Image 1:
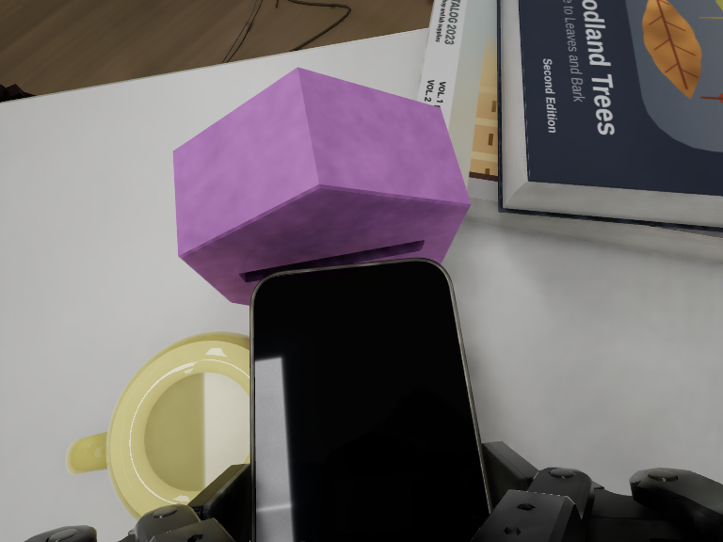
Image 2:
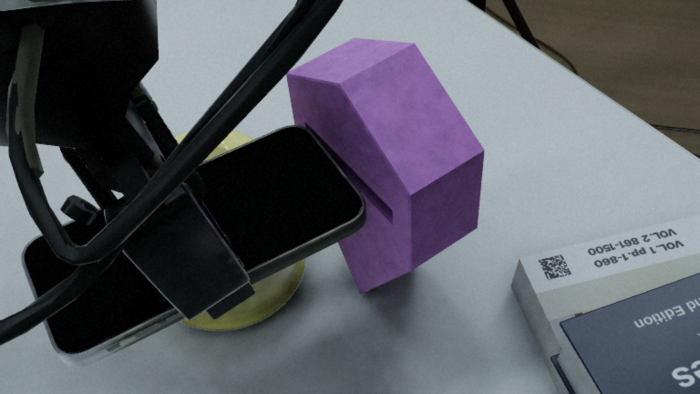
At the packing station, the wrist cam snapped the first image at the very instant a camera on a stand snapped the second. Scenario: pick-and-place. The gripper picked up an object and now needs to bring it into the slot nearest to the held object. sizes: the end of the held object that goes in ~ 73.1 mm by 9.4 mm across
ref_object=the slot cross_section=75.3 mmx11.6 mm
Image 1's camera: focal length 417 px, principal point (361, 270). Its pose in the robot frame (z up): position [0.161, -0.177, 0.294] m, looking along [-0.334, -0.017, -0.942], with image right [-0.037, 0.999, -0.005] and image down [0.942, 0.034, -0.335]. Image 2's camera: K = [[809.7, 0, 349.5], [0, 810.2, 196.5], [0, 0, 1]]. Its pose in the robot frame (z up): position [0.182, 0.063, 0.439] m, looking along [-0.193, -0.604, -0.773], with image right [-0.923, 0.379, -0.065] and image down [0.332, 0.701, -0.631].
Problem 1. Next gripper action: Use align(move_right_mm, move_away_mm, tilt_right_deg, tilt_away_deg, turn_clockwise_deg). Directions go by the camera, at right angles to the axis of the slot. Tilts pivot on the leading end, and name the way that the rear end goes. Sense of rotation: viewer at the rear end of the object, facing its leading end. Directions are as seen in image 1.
align(-5.5, 12.8, 6, 0, 2)
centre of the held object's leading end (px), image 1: (349, 267)
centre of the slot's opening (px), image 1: (333, 261)
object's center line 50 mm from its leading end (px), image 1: (361, 407)
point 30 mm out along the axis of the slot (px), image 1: (346, 332)
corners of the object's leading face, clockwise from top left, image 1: (266, 271), (430, 254), (427, 263), (272, 279)
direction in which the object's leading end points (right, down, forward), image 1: [-0.10, -0.94, 0.34]
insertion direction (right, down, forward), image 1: [-0.19, -0.92, 0.33]
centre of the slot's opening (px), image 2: (347, 171)
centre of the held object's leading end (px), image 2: (337, 168)
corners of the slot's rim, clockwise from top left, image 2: (304, 121), (392, 210), (393, 225), (307, 136)
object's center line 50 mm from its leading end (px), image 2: (243, 212)
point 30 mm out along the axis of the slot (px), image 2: (297, 200)
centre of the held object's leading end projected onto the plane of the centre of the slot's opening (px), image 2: (351, 160)
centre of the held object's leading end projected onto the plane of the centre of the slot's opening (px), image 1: (345, 247)
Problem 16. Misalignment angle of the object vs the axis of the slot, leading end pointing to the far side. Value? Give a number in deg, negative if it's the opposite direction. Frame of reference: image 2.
-3
